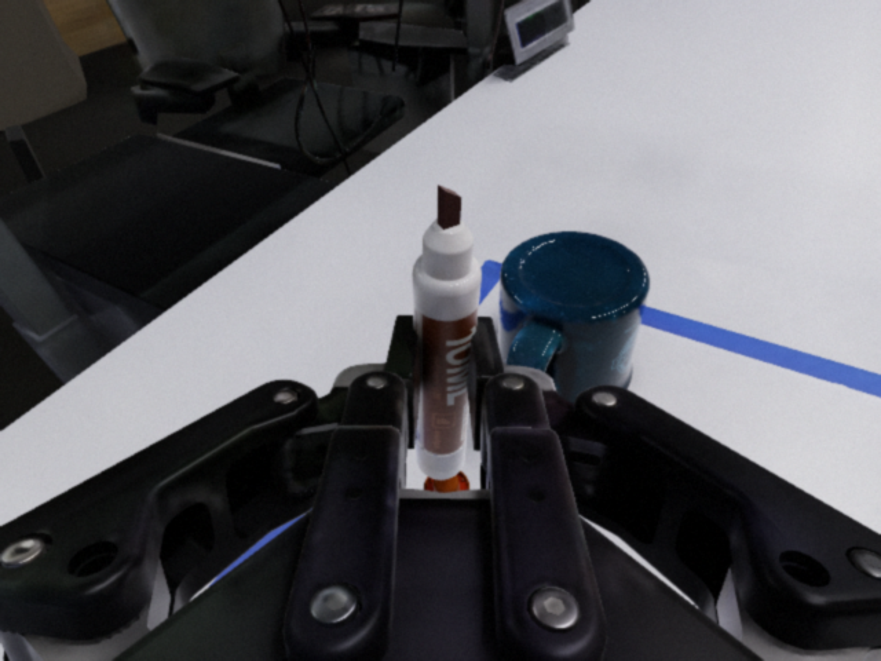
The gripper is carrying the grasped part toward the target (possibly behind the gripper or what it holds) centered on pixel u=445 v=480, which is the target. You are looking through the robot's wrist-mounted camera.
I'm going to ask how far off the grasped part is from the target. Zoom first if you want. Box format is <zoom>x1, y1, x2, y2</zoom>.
<zoom>360, 360, 520, 520</zoom>
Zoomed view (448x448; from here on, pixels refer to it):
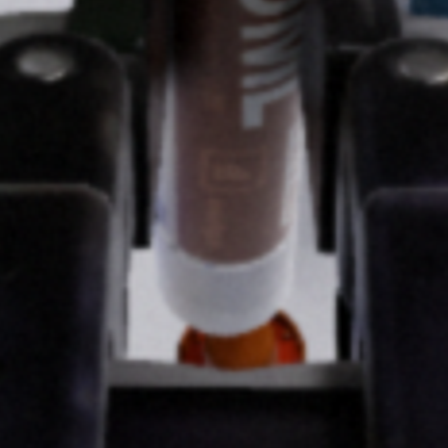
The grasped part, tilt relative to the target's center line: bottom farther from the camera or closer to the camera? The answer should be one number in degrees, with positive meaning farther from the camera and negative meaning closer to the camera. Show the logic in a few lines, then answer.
Bottom at [224, 274]
50 mm back along its center line: [232, 37]
If it were straight, that would be at [189, 25]
The difference has a component of 16.4 px closer to the camera
At about 6.79 px/mm, that's 16.4 / 6.79 = 2.4 mm
Its back end leans asin(2.4 / 50) = 3° that way, so its bottom points farther from the camera
Answer: 3
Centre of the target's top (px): [238, 335]
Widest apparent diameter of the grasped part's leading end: 135 px
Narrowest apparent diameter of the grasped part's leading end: 119 px
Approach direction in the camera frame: [0.08, 0.72, 0.69]
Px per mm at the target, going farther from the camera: 6.2
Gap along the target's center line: 18.5 mm
